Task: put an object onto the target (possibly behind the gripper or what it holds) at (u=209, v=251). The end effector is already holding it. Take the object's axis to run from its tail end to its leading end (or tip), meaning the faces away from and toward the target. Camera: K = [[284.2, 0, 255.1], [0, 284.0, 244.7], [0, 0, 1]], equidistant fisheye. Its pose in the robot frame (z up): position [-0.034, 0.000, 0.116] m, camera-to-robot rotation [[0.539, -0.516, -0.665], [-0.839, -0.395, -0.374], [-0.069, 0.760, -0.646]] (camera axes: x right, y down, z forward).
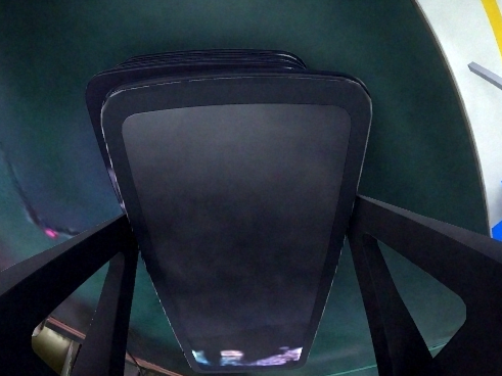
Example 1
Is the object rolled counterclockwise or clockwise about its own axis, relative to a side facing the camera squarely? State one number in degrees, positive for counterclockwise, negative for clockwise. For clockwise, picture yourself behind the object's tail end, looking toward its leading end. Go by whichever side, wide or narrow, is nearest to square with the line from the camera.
1
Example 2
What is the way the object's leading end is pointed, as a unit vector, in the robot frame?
[-0.17, 0.04, -0.99]
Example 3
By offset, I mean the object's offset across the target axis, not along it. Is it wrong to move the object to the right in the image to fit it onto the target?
Yes
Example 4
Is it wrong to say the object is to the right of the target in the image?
No
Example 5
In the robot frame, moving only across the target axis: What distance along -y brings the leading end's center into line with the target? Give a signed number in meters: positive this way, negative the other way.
-0.0151
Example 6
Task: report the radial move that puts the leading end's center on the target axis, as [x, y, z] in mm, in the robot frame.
[-9.5, 15.1, 0.0]
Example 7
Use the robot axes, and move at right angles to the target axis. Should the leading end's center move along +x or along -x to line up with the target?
-x
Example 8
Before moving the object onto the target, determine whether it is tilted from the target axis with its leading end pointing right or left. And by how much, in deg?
left, 6°
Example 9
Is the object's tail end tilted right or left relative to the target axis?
right
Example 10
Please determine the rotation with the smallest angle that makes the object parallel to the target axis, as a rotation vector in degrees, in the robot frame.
[-2, -10, 0]
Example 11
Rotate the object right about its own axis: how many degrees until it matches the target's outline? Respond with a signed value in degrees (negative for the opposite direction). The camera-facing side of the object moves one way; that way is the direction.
2
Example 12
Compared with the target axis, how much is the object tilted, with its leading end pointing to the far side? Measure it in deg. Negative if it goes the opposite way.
8
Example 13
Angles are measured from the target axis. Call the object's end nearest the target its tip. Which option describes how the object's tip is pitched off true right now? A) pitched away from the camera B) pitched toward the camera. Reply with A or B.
A
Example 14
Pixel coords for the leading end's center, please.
(243, 283)
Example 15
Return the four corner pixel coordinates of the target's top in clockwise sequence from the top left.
(76, 76), (324, 66), (275, 330), (170, 319)
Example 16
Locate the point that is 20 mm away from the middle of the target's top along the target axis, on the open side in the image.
(201, 287)
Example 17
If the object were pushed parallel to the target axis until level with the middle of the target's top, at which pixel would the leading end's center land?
(247, 253)
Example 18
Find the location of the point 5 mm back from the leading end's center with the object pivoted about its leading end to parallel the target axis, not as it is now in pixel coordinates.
(242, 293)
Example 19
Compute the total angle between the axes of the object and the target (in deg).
10°
